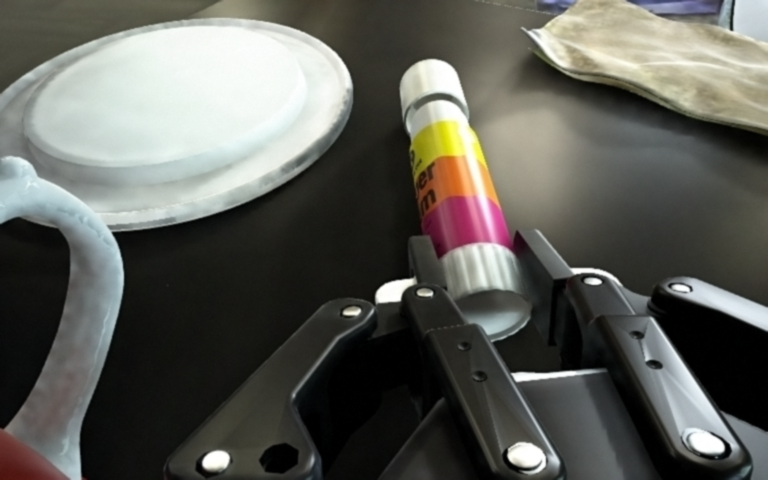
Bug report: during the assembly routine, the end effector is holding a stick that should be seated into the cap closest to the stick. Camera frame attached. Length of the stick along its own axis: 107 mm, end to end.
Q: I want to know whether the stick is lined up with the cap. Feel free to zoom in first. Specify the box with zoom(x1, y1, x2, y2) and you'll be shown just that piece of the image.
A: zoom(320, 50, 570, 300)
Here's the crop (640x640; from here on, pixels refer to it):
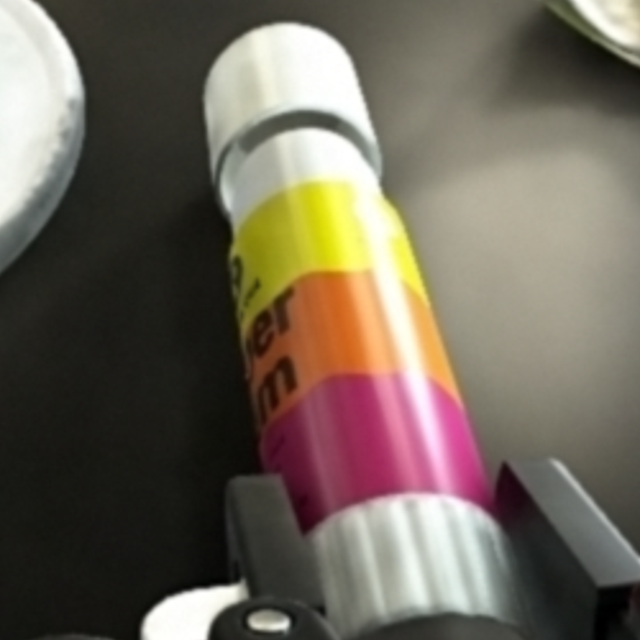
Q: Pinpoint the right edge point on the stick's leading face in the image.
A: (366, 170)
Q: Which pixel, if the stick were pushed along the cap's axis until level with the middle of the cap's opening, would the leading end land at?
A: (296, 168)
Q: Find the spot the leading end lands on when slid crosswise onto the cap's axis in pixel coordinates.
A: (301, 196)
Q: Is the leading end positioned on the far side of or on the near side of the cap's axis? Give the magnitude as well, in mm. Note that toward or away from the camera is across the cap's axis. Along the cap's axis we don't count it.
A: near side, 2.1 mm
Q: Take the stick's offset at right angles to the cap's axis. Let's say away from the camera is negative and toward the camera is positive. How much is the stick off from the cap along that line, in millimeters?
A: +2.1 mm
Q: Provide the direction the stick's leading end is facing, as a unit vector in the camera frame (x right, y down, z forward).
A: [-0.07, -0.72, 0.69]
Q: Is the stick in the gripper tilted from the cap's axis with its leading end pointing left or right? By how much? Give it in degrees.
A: left, 1°
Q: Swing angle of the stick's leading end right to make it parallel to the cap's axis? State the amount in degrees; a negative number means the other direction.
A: 1
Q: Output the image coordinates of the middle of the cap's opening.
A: (297, 178)
